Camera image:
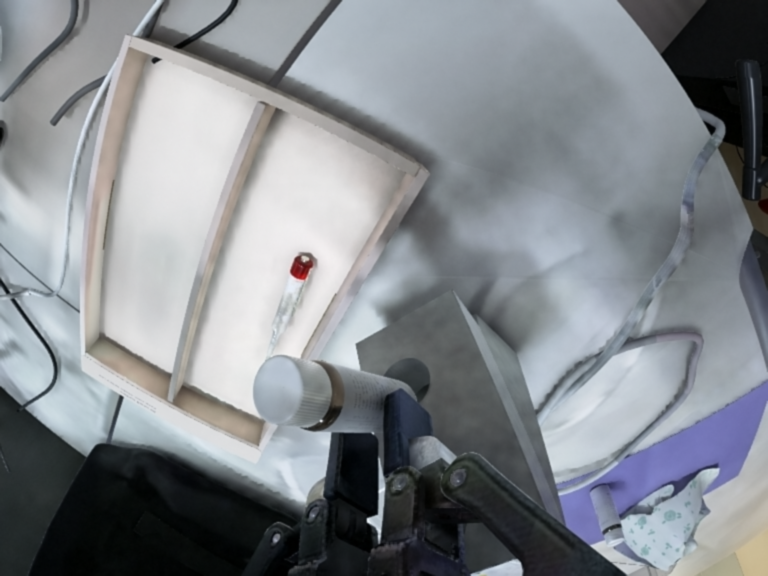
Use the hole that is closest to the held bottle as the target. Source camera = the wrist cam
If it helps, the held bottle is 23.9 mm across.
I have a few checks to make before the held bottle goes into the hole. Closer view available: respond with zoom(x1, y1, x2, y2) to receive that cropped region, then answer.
zoom(270, 230, 560, 520)
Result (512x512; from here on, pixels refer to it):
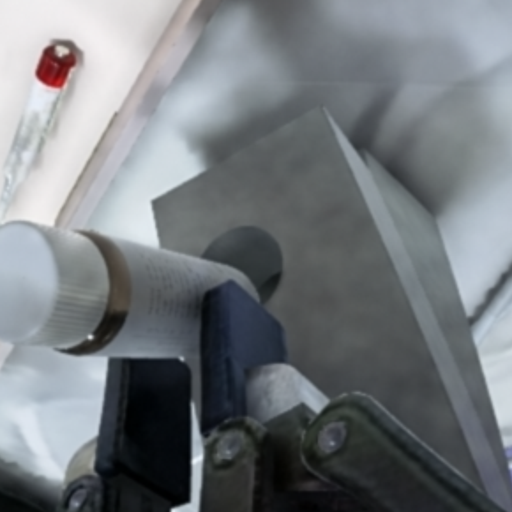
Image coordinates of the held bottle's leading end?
(220, 311)
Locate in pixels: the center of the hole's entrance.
(237, 271)
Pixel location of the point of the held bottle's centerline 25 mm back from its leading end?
(170, 305)
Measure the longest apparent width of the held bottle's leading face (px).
89
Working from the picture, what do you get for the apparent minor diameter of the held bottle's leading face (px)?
80
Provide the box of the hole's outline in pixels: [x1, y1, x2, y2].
[194, 226, 282, 319]
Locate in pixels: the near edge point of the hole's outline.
(273, 294)
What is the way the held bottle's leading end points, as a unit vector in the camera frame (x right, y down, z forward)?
[0.48, 0.31, 0.82]
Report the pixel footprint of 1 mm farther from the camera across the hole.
2.8
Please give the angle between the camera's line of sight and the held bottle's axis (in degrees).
27
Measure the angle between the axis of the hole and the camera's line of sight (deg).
36
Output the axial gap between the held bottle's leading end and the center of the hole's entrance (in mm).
17.0
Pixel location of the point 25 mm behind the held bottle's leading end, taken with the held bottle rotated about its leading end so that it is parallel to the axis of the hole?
(167, 278)
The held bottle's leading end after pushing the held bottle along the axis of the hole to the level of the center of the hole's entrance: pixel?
(251, 329)
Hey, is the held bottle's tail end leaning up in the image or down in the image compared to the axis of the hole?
Down
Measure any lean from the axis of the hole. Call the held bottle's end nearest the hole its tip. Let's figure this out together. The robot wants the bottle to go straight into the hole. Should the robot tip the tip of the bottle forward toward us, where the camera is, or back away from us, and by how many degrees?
Forward toward us, 11 degrees.
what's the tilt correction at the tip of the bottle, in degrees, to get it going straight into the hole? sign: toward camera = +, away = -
+11°
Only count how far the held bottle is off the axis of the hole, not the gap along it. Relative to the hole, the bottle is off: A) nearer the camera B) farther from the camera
A
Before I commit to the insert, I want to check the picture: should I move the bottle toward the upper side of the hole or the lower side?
Move it toward the upper side in the picture.
